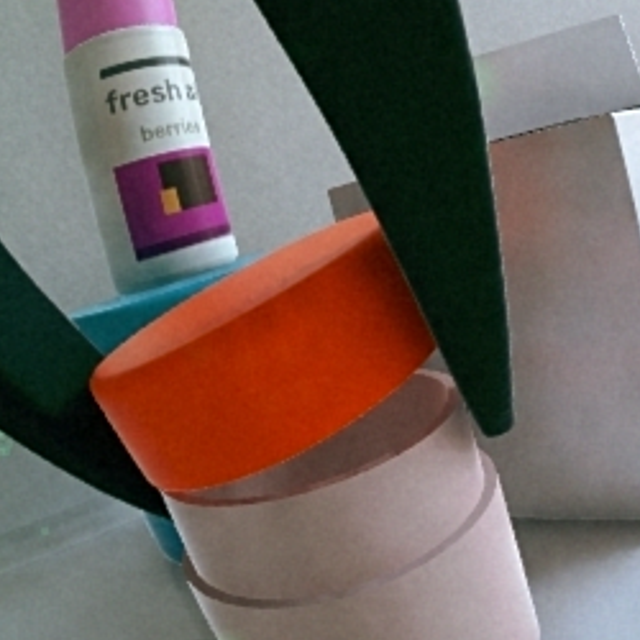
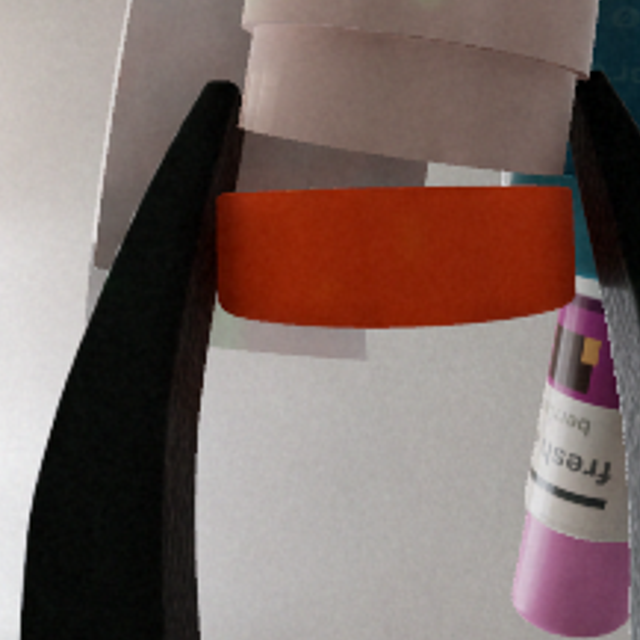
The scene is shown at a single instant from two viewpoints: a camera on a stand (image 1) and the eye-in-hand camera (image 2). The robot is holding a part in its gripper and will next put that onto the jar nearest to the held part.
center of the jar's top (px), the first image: (306, 427)
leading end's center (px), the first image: (294, 384)
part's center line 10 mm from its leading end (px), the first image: (263, 330)
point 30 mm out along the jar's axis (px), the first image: (249, 244)
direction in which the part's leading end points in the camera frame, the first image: [0.42, 0.88, 0.22]
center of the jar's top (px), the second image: (400, 151)
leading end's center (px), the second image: (394, 195)
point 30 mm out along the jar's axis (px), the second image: (373, 338)
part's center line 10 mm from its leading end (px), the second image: (396, 259)
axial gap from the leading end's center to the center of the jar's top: 7.0 mm
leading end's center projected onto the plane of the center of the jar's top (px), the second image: (401, 151)
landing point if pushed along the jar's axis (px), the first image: (307, 424)
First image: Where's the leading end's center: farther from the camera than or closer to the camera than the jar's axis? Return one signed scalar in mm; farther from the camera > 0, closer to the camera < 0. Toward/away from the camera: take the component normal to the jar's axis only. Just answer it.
0.9
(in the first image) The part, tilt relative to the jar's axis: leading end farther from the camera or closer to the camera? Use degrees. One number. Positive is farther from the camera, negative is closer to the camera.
2
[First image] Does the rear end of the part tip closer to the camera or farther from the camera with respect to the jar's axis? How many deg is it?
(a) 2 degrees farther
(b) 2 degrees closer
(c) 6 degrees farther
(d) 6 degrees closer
b
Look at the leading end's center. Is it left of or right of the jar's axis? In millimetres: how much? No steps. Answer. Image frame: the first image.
0.4 mm right
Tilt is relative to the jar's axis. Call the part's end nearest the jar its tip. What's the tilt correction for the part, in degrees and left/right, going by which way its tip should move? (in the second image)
10° right
